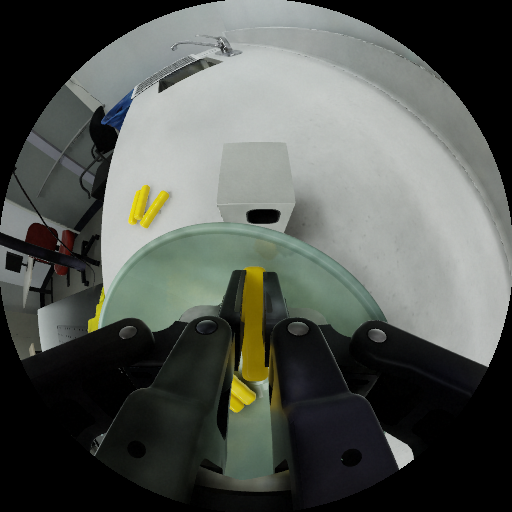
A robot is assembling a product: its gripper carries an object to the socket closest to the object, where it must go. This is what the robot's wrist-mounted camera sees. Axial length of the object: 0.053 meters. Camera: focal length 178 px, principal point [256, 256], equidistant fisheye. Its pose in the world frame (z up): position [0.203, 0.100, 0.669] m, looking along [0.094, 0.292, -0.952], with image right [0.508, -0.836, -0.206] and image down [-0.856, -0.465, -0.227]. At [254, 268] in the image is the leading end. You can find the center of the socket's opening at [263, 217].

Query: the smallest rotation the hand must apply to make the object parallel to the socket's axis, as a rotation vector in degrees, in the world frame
[4, -7, -2]
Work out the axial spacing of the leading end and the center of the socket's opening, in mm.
30
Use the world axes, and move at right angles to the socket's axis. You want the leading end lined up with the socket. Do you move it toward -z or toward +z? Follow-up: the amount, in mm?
6 mm -z
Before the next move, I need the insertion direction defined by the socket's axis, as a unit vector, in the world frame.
[0.85, 0.53, 0.00]
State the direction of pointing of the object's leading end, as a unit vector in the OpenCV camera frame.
[-0.01, -0.93, 0.37]
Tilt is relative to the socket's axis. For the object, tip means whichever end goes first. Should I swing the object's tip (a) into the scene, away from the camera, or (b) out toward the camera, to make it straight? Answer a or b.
b
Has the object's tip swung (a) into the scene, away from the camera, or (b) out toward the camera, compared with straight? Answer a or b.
a
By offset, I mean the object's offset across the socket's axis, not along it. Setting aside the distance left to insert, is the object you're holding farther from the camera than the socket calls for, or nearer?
Nearer
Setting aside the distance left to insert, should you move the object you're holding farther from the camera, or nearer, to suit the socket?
Farther
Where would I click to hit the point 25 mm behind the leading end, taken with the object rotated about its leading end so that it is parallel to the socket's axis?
[254, 320]
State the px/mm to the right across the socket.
1.8
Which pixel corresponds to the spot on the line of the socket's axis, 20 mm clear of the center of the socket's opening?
[264, 251]
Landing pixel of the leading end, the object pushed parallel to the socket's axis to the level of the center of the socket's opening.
[253, 212]
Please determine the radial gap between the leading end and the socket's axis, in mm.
8
